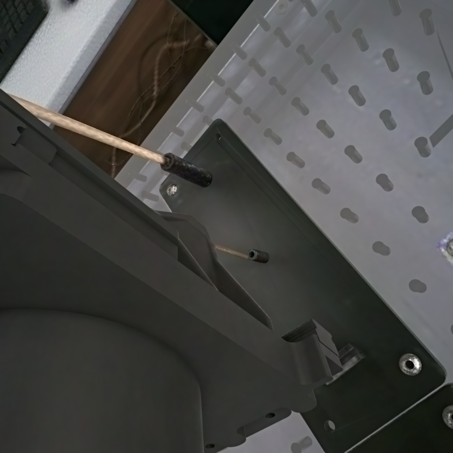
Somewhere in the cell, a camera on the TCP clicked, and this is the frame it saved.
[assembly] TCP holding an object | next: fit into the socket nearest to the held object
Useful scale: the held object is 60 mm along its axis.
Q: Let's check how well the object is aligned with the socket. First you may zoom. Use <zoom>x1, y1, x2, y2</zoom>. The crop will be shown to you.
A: <zoom>180, 220, 280, 320</zoom>
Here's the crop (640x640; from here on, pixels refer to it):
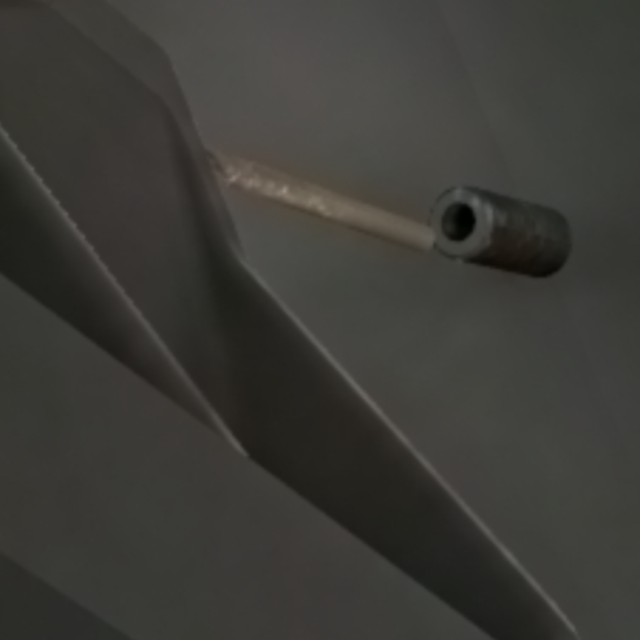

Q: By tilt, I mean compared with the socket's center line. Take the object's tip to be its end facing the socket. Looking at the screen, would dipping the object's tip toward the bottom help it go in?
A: No

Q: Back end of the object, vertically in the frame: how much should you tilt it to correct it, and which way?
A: 3°, down

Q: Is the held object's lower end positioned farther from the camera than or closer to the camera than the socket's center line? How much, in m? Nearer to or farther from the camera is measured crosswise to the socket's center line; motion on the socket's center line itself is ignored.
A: 0.000 m

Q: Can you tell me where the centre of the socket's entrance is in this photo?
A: (458, 222)

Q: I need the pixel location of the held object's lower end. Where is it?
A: (424, 239)

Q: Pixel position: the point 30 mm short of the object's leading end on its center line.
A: (228, 170)

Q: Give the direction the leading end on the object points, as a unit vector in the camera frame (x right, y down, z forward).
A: [0.52, 0.24, 0.82]

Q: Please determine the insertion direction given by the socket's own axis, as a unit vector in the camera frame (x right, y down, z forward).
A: [0.56, 0.18, 0.81]

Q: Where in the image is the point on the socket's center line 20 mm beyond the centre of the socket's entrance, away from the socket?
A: (329, 190)

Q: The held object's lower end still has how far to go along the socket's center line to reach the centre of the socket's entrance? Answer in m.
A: 0.005 m

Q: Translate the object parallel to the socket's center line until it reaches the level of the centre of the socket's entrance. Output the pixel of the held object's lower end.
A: (457, 247)
